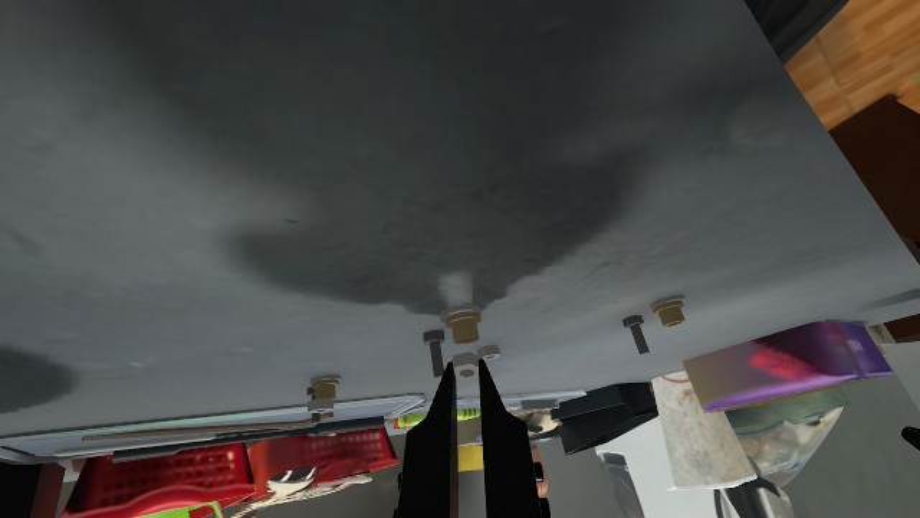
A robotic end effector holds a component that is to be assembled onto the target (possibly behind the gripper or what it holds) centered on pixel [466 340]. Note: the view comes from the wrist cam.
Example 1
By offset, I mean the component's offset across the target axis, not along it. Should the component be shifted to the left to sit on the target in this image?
No

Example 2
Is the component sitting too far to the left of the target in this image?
Yes

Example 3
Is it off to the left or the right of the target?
left

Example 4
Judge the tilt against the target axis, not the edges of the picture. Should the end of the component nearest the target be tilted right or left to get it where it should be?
left

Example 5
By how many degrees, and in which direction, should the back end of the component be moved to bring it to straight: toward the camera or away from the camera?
21°, away from the camera

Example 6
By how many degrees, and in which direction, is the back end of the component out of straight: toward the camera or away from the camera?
21°, toward the camera
